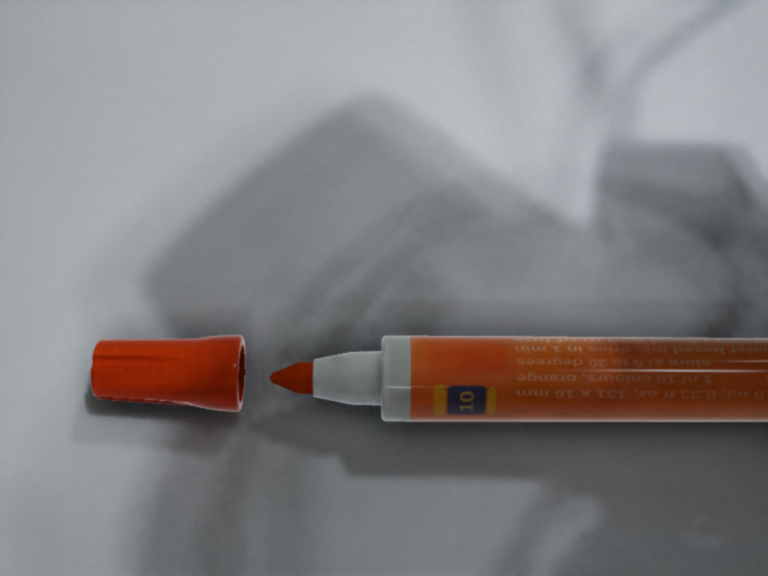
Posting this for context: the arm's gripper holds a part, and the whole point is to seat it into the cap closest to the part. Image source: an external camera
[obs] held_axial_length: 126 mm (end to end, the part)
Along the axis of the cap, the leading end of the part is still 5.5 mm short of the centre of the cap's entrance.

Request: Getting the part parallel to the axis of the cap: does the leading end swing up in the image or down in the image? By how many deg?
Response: 1.4° up
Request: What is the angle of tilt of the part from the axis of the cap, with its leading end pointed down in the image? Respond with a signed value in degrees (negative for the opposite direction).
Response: 1.4
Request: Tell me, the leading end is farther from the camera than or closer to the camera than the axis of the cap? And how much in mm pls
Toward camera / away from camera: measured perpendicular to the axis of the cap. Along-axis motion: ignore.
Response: 2 mm closer
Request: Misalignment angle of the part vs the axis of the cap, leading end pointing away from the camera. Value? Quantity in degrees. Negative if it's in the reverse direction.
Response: 1.3
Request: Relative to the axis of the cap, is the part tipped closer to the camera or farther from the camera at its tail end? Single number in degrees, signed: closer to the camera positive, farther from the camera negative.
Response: 1.3
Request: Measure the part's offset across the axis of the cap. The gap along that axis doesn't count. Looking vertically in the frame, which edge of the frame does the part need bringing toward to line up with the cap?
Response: The top edge
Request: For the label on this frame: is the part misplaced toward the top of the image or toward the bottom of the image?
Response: Bottom
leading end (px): (269,377)
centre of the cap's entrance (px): (241,373)
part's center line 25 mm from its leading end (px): (399,378)
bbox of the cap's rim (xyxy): [238, 344, 244, 402]
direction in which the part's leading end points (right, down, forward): [-1.00, 0.00, 0.00]
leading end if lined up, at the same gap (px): (270,374)
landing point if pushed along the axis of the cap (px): (240,377)
